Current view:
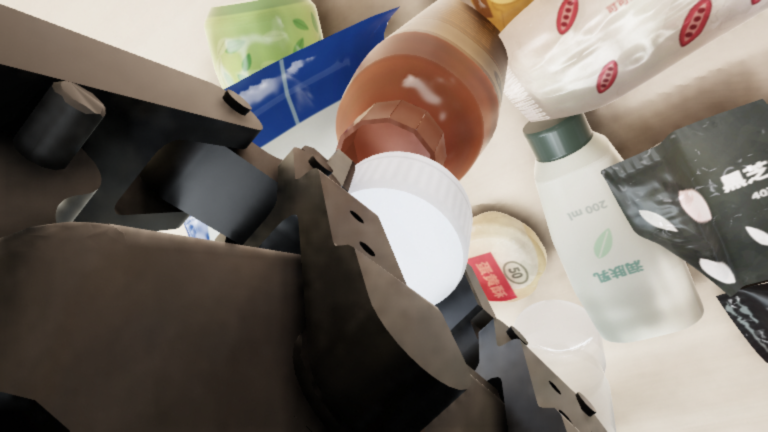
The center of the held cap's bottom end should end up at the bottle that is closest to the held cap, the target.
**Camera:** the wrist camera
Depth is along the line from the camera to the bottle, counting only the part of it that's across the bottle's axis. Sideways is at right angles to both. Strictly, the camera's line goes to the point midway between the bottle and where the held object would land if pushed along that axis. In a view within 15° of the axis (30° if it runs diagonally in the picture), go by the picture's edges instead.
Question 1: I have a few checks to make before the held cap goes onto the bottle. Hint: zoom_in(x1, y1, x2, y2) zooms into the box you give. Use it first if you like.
zoom_in(280, 20, 610, 350)
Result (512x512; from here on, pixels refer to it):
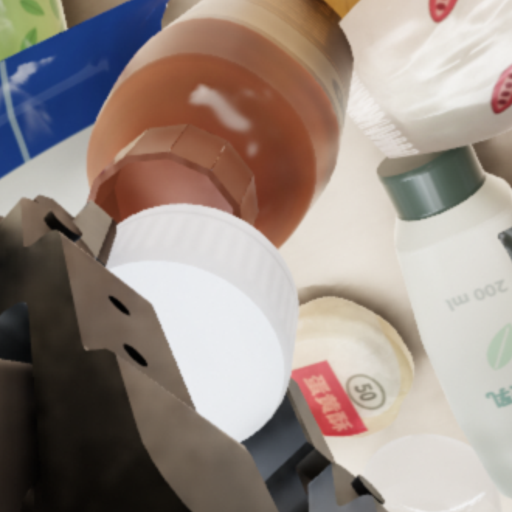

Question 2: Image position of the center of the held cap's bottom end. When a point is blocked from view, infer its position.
(190, 300)

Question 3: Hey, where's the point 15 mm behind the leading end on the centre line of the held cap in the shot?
(174, 345)

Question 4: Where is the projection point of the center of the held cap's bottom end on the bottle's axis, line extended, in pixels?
(140, 268)

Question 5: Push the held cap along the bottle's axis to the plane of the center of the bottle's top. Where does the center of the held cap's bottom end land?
(208, 261)

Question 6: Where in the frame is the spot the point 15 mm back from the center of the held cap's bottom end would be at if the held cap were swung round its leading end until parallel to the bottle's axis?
(171, 344)

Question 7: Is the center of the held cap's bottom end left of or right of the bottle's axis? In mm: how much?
Right, 10.7 mm

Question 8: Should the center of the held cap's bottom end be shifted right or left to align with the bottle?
Left

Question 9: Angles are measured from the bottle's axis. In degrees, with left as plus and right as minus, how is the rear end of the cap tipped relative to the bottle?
-2°

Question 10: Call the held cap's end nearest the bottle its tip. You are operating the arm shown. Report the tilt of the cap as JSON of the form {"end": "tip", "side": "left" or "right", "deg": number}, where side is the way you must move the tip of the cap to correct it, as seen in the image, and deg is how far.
{"end": "tip", "side": "right", "deg": 2}

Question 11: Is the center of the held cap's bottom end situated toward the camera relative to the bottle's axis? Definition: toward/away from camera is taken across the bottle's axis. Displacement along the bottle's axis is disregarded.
No

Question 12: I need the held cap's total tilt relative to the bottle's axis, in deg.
2 deg
